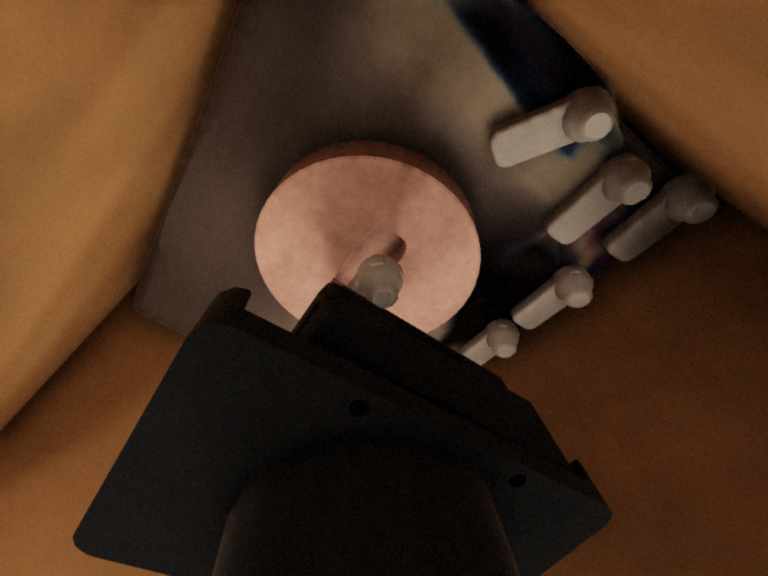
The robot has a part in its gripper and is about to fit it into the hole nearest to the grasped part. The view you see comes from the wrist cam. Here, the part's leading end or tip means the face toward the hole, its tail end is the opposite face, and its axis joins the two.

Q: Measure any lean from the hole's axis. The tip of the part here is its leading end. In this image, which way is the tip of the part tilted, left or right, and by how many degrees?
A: Left, 10.1 degrees
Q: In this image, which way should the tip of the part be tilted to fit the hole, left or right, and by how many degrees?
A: Right, 10.1 degrees
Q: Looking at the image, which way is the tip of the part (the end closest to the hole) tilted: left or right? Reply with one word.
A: left
